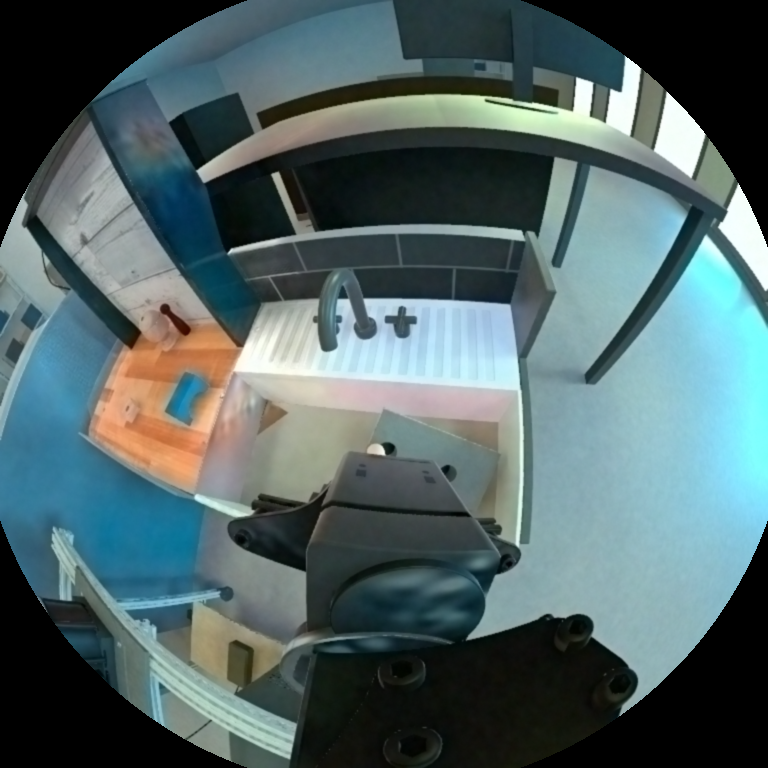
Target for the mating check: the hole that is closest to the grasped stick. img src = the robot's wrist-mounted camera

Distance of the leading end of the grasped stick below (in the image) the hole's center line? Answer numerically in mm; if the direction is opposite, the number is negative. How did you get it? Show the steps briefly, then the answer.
Leading end at (375, 452), hole at (387, 451)
Gap along the axis ≈ 18.2 mm
Pushed straight in, it lands at (375, 448)
Its miss has a component of 3.5 px toward the top of the picture
Scale that way ≈ 1.05 px/mm
Offset = 3.5 / 1.05 = 3.3 mm
Final answer: -3.3
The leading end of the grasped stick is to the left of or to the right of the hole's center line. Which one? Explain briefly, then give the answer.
Leading end at (375, 452), hole at (387, 451)
Gap along the axis ≈ 18.2 mm
Pushed straight in, it lands at (375, 448)
Its miss has a component of 11.5 px to the left
Scale that way ≈ 1.08 px/mm
Offset = 11.5 / 1.08 = 10.6 mm
Final answer: Left
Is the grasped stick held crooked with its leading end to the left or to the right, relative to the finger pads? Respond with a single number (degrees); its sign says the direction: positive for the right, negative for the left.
-1
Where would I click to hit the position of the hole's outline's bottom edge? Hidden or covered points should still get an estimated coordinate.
(387, 461)
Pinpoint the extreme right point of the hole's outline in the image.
(397, 451)
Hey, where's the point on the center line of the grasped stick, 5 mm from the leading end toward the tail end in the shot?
(375, 453)
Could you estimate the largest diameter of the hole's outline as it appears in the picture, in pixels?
20 px
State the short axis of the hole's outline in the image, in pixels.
19 px
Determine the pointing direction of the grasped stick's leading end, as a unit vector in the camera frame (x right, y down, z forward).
[-0.05, 0.06, 1.00]
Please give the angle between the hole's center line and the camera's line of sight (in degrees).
12 degrees
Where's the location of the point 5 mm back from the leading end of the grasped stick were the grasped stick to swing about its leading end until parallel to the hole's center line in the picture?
(375, 453)
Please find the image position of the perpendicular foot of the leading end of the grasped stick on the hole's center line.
(388, 455)
